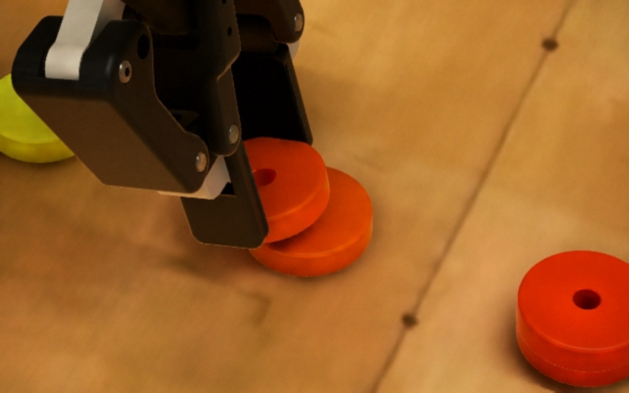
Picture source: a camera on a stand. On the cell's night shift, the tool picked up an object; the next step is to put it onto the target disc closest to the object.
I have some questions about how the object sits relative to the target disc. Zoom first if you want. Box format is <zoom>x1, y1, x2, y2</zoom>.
<zoom>60, 0, 410, 350</zoom>
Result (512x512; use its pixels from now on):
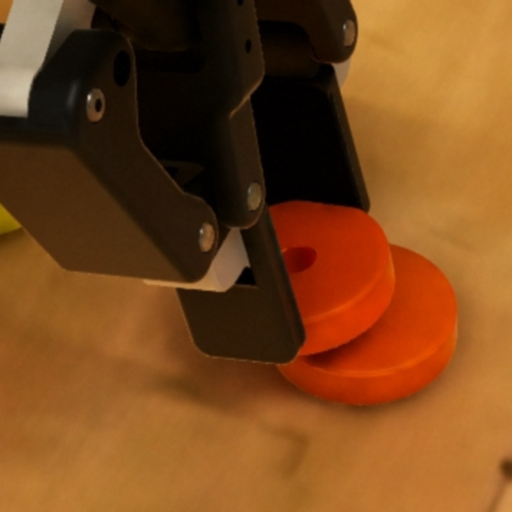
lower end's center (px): (304, 293)
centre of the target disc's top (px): (361, 304)
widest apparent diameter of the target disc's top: 191 px
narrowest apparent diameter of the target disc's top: 135 px
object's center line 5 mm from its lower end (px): (299, 274)
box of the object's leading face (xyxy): [213, 231, 395, 358]
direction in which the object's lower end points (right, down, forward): [0.15, 0.73, 0.67]
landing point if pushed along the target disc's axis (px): (304, 311)
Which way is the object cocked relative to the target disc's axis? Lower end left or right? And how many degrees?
8.1 degrees right
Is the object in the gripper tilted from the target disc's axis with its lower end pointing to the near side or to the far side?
near side
